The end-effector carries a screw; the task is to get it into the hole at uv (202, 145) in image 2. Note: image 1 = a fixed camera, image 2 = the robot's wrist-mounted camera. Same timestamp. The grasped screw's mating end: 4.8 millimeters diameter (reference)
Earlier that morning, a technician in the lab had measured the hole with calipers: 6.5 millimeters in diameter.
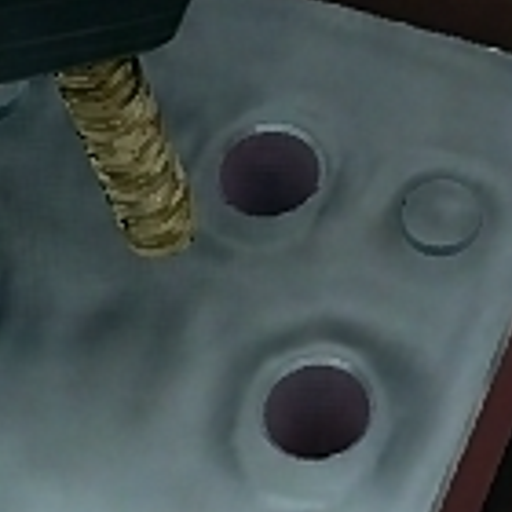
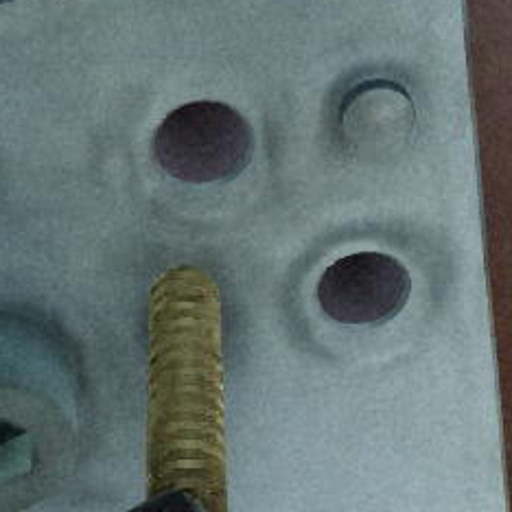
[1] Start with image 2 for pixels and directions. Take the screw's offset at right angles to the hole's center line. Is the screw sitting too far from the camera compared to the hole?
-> Yes
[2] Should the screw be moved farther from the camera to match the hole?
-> No
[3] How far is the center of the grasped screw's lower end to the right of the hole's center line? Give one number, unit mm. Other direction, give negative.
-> -3.1
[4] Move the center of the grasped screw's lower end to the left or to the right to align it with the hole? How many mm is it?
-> 3.1 mm right
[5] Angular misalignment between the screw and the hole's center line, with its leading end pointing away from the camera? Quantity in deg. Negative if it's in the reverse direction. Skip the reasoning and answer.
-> -1
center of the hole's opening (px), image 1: (269, 170)
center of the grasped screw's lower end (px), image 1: (165, 235)
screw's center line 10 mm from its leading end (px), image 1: (129, 146)
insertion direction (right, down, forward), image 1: [-0.01, 0.60, 0.80]
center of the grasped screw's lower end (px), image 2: (184, 284)
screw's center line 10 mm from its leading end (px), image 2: (186, 382)
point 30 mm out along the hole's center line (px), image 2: (269, 444)
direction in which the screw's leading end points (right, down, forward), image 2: [0.00, -0.59, 0.81]
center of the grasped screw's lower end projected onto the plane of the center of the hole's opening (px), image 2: (179, 254)
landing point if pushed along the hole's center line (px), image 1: (172, 265)
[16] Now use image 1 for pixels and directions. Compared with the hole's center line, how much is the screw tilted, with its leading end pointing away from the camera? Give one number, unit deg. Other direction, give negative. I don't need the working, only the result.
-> -2
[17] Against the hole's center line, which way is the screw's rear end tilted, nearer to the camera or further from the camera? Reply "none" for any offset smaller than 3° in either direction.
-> none
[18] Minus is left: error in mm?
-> -7.1 mm
